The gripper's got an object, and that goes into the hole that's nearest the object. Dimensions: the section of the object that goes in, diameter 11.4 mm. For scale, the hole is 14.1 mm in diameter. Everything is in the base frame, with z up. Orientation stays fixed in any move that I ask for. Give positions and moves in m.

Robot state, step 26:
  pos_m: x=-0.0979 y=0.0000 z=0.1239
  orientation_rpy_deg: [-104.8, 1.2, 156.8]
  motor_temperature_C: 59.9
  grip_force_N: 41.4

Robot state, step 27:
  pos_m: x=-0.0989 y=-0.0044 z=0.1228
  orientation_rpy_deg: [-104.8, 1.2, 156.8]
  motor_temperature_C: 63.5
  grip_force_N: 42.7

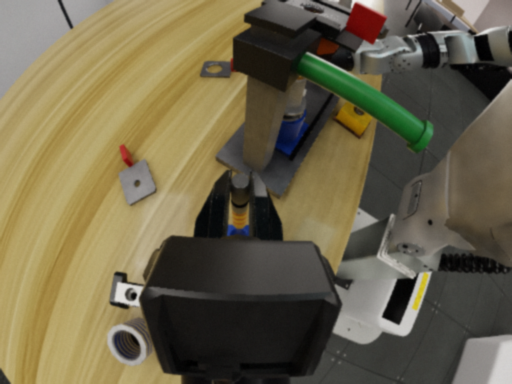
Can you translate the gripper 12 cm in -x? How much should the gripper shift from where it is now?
x=-0.1200 y=0.0000 z=0.0000
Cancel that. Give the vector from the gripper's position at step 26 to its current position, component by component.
x=-0.0010 y=-0.0044 z=-0.0011
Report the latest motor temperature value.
63.5 C
